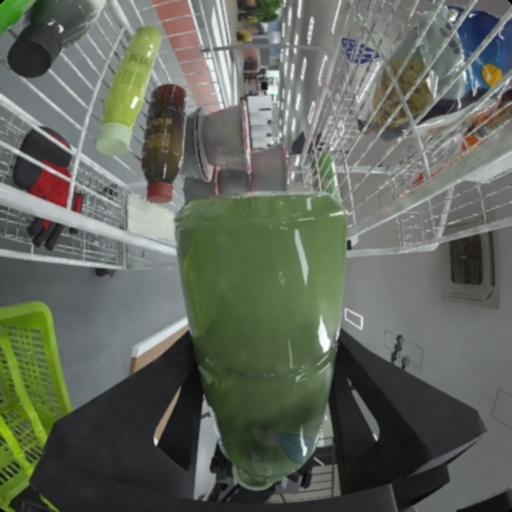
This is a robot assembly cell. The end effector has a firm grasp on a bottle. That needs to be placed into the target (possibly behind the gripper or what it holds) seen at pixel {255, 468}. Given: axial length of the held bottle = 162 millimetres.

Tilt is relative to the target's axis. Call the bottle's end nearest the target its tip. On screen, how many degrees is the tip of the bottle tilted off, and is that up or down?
14°, down
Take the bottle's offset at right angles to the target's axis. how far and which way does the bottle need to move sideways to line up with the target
9.1 mm left
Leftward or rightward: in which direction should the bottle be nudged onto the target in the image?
Leftward
